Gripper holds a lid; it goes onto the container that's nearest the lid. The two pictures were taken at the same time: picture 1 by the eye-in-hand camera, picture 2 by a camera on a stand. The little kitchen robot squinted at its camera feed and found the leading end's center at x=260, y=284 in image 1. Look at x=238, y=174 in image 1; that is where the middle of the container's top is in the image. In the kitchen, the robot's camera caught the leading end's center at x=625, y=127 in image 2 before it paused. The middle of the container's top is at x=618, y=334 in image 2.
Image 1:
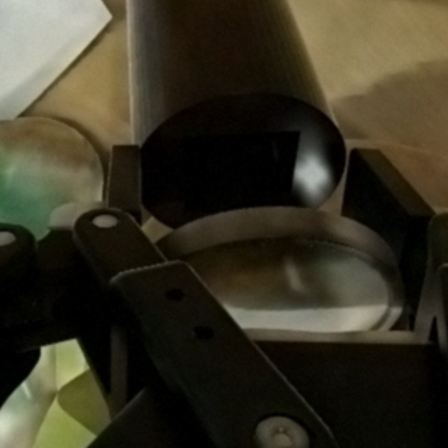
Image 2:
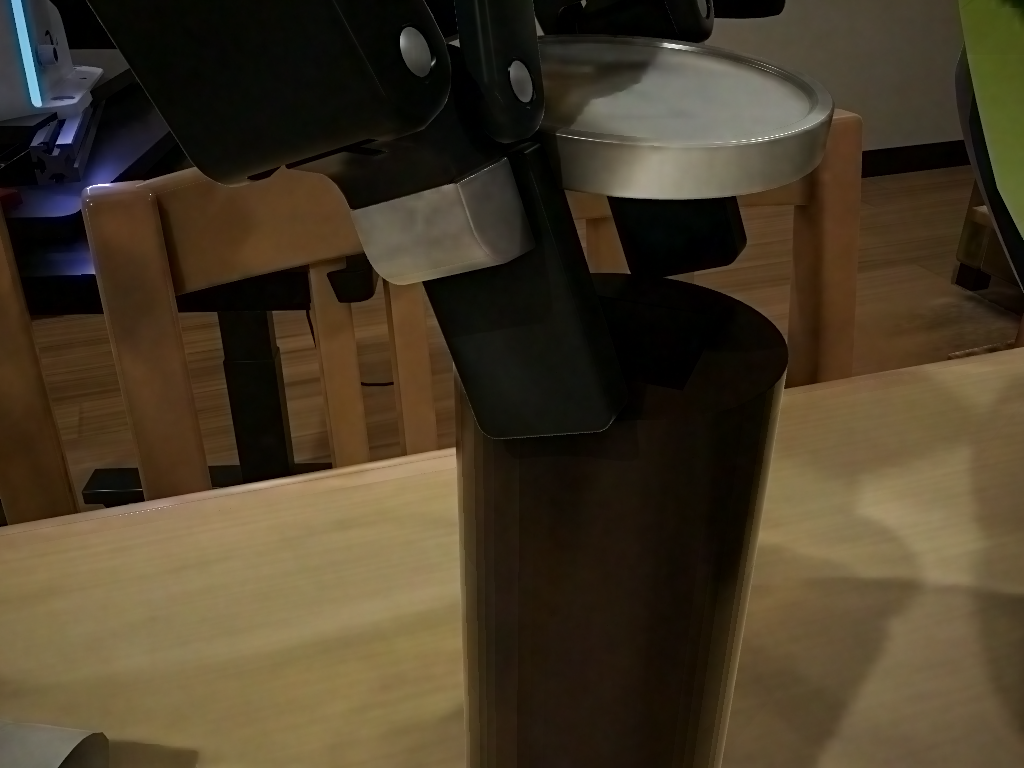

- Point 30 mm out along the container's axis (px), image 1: x=259, y=272
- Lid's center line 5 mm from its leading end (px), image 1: x=263, y=305
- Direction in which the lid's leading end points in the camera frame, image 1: [0.03, -0.71, 0.71]
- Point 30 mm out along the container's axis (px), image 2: x=630, y=152
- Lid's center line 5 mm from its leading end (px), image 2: x=629, y=93
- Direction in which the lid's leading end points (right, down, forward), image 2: [-0.04, 0.84, 0.54]
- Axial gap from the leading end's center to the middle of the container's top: 33.7 mm
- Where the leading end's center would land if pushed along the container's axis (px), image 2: x=613, y=334
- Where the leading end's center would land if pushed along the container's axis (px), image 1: x=237, y=172
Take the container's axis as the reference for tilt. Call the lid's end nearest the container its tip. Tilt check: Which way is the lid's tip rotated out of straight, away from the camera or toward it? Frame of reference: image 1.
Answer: The tip is rotated 3° toward the camera.
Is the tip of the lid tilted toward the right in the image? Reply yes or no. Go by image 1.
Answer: yes
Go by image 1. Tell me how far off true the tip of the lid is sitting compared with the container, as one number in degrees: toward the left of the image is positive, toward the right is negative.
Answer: -3°
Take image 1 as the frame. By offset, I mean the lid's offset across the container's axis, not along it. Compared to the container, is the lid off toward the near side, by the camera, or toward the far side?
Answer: Toward the near side, 0.8 mm.
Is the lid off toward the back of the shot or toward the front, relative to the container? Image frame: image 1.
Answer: Toward the front
